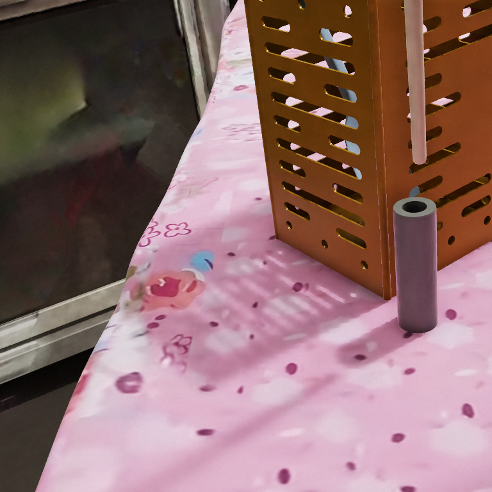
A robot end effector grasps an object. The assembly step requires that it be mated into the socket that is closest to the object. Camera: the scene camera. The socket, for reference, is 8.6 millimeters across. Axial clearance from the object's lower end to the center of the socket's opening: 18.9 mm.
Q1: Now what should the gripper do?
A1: Tilt the object's top 4° away from the camera, pivoting on its bottom. Move the object 2.2 mm left and 3.6 mm away from the camera. Then slide it straight in.
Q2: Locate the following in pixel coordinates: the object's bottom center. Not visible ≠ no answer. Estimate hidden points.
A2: [419, 162]
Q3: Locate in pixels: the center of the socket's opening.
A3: [414, 206]
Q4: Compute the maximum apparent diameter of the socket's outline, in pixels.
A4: 25
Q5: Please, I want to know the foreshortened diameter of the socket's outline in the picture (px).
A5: 12
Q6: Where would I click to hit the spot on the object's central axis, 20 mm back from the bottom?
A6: [417, 108]
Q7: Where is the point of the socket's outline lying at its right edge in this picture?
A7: [427, 206]
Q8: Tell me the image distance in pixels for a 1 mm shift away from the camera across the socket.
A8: 1.3
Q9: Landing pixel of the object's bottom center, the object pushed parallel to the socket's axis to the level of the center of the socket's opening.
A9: [420, 211]
